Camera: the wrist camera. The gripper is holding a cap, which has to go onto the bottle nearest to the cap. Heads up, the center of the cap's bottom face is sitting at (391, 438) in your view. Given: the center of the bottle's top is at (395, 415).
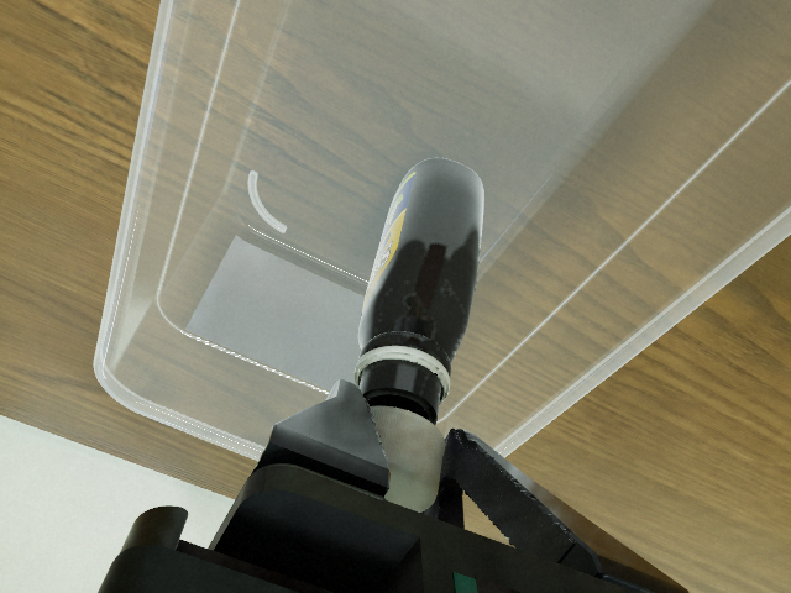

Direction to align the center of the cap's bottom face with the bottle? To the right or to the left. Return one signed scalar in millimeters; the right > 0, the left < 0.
0

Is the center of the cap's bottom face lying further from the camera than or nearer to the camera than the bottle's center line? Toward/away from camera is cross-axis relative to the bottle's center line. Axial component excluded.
Nearer

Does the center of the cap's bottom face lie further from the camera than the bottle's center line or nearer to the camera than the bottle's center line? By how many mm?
Nearer, 3 mm

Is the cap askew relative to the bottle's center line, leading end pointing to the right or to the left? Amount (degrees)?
Right, 1 degree

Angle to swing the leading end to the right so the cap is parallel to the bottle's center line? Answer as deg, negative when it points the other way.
-1

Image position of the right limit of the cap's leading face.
(444, 449)

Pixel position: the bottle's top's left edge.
(353, 407)

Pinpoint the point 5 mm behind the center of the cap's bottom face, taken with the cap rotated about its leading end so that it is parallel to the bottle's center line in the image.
(388, 454)

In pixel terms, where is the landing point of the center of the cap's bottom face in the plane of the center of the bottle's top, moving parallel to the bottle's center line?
(396, 410)

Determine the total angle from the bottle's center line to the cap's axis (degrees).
1 degree
